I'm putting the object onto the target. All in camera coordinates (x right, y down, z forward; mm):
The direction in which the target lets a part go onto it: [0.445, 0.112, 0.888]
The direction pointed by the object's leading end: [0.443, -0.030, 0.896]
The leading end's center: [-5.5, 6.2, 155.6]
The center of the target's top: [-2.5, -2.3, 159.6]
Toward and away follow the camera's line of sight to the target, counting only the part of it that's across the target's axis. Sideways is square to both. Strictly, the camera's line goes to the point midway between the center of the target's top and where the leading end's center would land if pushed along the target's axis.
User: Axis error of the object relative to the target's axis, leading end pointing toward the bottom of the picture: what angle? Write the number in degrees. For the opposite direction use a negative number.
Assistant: -8

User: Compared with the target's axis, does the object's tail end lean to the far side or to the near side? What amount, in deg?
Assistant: 2° to the near side

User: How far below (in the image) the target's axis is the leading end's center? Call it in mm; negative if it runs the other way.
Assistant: 9.0
